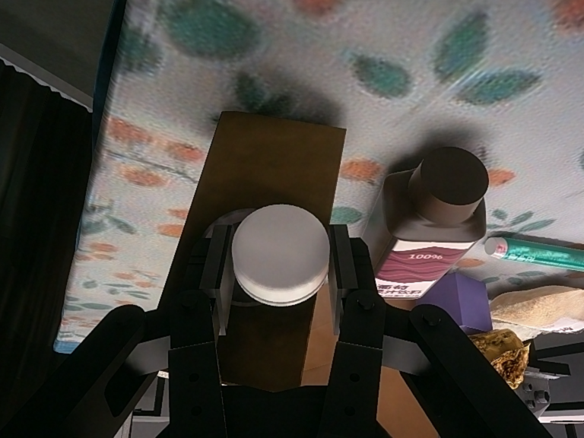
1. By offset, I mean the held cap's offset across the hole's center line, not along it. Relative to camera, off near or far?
Near
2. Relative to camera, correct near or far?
Far
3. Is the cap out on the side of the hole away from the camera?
No
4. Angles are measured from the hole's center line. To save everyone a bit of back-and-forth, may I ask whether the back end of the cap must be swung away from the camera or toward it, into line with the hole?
Toward
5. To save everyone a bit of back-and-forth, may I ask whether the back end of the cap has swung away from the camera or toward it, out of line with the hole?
Away
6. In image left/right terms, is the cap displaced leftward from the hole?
No
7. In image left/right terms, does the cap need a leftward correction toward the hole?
Yes
